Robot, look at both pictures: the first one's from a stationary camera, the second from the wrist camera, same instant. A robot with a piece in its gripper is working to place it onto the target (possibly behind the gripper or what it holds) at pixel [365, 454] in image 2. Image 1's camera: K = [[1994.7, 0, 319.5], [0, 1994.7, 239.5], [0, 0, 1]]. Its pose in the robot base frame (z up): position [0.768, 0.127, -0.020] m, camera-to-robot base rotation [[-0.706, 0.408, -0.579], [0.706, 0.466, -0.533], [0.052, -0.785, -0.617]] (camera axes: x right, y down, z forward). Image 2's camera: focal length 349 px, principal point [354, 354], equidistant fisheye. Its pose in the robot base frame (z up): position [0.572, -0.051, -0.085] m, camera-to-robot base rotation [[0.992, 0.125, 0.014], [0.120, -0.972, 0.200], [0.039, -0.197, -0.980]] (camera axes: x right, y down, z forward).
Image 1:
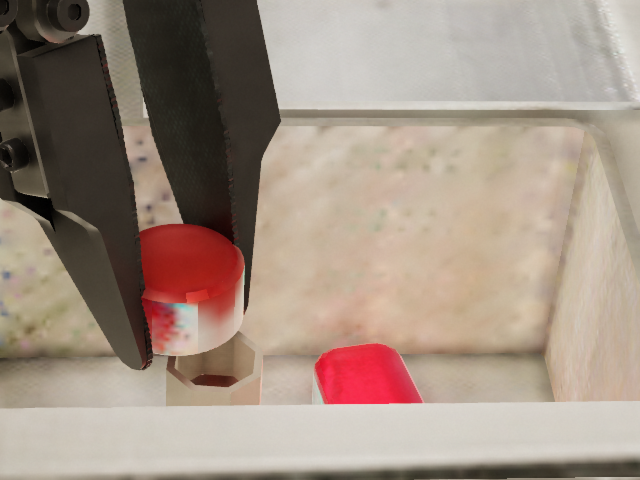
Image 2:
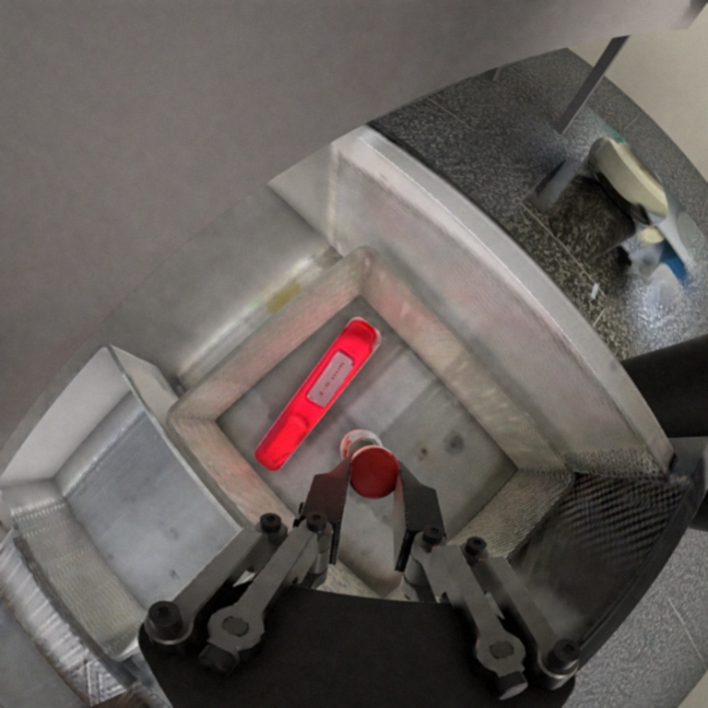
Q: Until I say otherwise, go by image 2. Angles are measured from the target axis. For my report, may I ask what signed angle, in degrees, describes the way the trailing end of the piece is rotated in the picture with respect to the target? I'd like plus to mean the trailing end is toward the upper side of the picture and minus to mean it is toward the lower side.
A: -3°

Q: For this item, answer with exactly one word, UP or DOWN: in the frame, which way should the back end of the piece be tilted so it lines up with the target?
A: UP

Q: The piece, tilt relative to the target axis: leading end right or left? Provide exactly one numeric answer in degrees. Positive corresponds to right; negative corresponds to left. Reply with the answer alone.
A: 2

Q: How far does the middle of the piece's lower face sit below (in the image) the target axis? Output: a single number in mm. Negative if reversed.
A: 6.1

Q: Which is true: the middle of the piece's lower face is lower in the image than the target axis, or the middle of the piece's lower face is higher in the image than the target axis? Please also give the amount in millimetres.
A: Lower, 6.1 mm
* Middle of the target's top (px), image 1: [214, 359]
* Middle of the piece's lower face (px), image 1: [177, 317]
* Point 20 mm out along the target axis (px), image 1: [216, 272]
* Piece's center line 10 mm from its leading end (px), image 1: [177, 271]
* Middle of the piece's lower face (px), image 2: [373, 469]
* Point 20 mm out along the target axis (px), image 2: [368, 459]
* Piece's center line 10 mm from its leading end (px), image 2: [374, 473]
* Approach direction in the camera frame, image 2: [-0.04, 0.20, 0.98]
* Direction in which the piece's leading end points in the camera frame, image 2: [-0.01, 0.15, 0.99]
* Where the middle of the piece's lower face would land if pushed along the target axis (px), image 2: [371, 467]
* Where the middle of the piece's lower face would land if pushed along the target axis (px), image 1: [177, 353]

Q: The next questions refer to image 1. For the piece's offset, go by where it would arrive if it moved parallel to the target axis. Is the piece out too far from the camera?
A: Yes

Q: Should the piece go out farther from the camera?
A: No

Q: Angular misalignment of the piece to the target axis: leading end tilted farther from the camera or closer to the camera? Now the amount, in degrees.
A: Closer, 3 degrees

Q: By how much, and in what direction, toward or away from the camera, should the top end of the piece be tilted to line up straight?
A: 3° toward the camera
